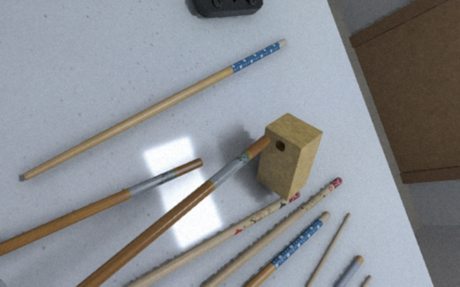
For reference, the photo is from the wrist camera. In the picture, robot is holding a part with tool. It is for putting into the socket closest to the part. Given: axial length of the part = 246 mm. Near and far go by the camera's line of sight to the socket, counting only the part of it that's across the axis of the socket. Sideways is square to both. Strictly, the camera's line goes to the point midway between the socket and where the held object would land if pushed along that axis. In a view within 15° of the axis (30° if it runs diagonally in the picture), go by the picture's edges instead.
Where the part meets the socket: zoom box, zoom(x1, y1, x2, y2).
zoom(210, 80, 310, 180)
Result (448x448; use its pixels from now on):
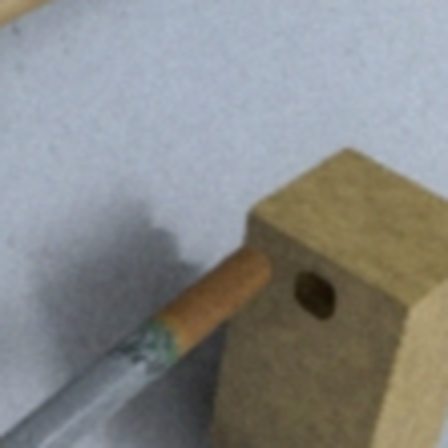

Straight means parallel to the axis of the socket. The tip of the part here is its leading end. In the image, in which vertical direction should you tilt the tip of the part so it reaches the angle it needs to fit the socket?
Down

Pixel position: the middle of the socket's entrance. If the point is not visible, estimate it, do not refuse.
(314, 295)

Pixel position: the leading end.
(254, 264)

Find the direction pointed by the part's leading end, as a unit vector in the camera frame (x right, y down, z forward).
[0.66, -0.49, 0.57]

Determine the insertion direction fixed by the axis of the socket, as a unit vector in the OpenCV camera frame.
[0.70, -0.43, 0.57]

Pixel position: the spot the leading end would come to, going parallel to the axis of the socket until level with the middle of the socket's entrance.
(281, 246)

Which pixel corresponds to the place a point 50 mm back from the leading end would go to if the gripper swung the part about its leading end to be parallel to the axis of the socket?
(18, 421)

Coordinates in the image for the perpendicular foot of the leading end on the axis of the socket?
(288, 314)
